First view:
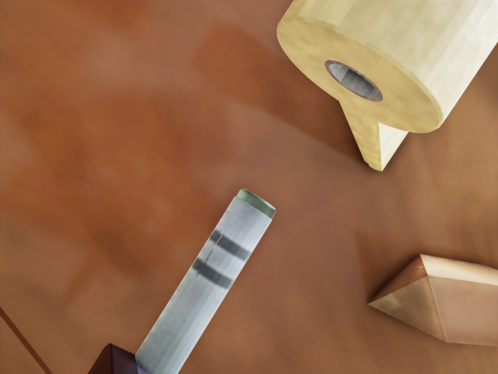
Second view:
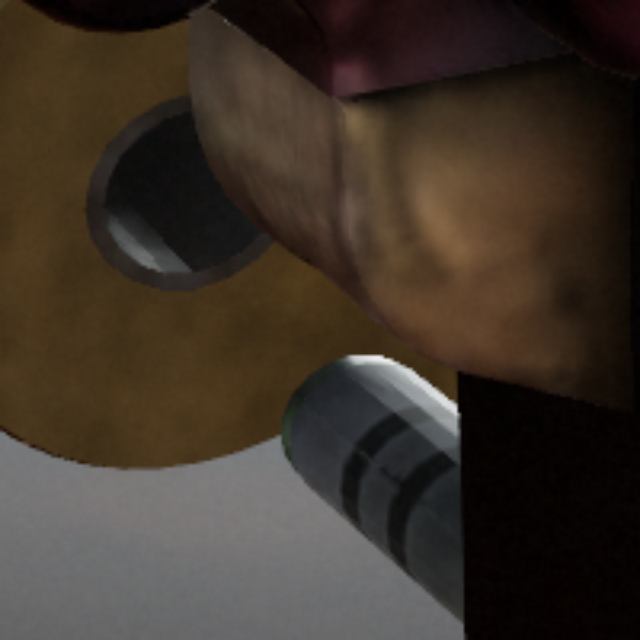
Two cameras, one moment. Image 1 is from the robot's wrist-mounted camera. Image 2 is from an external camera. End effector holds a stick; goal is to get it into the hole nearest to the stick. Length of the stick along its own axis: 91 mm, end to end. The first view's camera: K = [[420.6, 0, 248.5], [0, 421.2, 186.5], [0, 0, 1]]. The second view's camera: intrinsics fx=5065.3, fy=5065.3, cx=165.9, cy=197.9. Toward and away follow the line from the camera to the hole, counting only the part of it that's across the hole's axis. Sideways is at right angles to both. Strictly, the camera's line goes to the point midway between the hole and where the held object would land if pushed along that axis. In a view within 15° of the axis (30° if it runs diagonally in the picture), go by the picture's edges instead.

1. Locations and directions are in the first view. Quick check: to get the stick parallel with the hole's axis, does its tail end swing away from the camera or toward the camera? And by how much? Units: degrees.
away, 7°

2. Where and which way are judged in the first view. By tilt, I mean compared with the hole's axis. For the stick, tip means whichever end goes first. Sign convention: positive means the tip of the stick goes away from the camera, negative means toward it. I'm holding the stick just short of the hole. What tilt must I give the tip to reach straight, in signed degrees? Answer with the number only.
-7

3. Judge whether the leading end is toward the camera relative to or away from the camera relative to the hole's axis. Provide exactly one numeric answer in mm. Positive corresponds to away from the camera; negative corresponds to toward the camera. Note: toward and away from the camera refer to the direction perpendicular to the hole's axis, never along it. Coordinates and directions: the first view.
0

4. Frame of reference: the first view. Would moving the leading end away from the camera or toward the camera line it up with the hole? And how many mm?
0 mm
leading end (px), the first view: (259, 198)
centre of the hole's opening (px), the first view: (353, 81)
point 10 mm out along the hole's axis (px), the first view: (321, 128)
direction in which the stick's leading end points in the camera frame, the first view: [0.53, -0.84, 0.09]
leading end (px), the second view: (349, 420)
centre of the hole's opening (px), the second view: (194, 193)
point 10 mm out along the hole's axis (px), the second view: (265, 267)
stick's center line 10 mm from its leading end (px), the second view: (429, 487)
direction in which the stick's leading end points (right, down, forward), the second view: [-0.34, -0.28, 0.90]
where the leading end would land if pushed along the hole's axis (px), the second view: (153, 210)
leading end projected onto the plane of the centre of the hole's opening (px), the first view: (342, 73)
